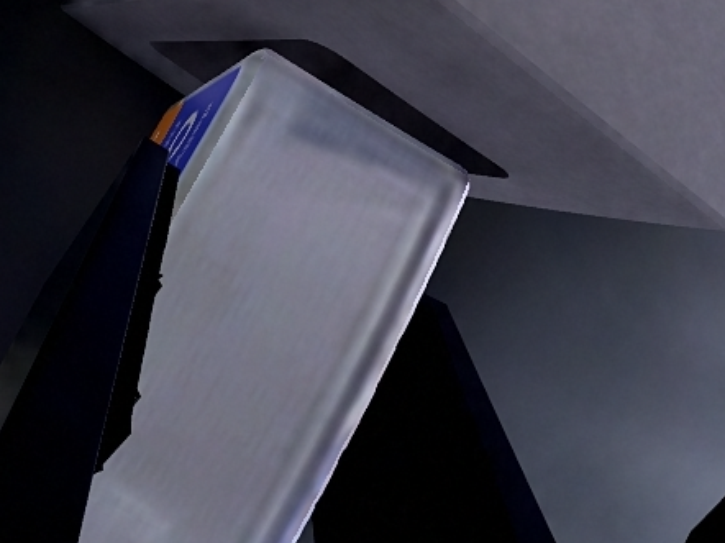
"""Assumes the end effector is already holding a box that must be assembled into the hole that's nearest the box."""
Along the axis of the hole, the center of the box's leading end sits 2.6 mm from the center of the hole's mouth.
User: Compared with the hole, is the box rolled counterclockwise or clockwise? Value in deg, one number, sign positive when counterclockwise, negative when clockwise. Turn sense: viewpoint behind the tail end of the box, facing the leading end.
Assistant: 14
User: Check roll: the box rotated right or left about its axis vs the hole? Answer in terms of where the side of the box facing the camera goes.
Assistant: left
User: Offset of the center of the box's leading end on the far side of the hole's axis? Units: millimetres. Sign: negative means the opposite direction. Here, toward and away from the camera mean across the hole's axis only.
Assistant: 2.7
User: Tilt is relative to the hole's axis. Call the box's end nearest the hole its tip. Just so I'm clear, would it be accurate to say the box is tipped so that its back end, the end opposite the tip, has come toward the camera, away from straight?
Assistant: Yes
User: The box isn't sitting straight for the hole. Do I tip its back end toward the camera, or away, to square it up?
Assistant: Away
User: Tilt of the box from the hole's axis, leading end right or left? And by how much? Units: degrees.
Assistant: left, 1°
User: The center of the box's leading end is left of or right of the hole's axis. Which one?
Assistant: right
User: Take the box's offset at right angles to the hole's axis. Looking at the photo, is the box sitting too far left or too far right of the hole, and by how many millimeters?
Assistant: Too far right, 1.4 mm
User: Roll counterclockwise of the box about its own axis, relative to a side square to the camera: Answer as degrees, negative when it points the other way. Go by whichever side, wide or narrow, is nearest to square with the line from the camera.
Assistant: -14
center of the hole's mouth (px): (306,105)
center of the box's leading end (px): (305,127)
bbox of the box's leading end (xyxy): [179, 38, 475, 186]
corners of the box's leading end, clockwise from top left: (179,96), (266,38), (475,164), (331,186)
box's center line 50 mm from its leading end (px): (148,413)
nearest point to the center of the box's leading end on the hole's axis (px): (298,120)
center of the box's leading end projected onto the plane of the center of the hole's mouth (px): (313,113)
